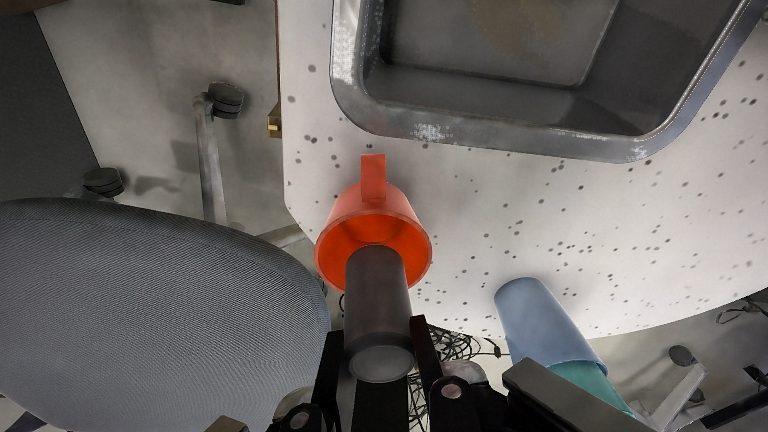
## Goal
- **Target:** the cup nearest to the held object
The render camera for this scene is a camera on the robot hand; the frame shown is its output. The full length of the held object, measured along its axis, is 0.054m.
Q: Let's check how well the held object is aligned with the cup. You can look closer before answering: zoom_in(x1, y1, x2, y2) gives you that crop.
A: zoom_in(260, 190, 490, 420)
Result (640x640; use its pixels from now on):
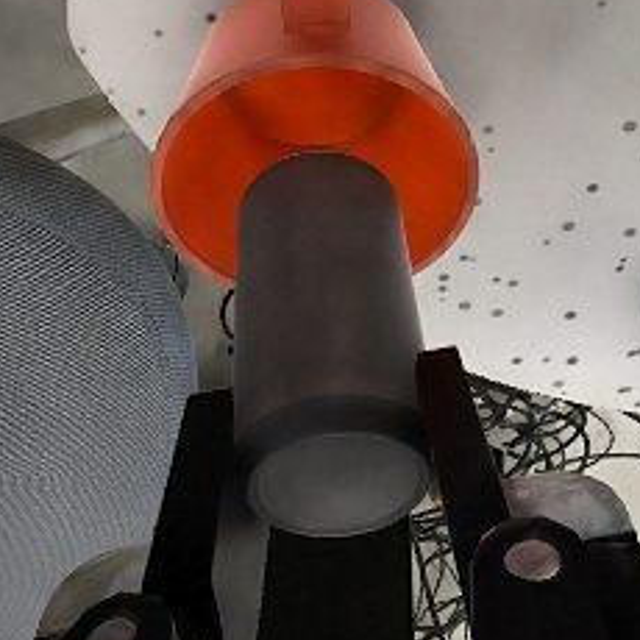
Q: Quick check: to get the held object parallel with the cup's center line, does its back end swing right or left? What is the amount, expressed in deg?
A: Left, 1 degree
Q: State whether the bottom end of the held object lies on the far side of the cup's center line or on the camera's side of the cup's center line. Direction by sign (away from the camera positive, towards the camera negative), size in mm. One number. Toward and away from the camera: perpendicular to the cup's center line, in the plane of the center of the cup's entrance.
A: +0.1
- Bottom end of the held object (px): (318,200)
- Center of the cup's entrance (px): (316,193)
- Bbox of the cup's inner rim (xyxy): [162, 68, 466, 296]
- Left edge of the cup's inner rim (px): (162,199)
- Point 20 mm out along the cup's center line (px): (319,279)
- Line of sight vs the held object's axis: 42 degrees
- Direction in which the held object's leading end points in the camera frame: [-0.07, -0.56, 0.83]
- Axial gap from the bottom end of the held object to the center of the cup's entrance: 1.8 mm
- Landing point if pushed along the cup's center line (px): (317,193)
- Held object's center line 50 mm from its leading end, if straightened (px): (328,463)
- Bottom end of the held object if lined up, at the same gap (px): (316,200)
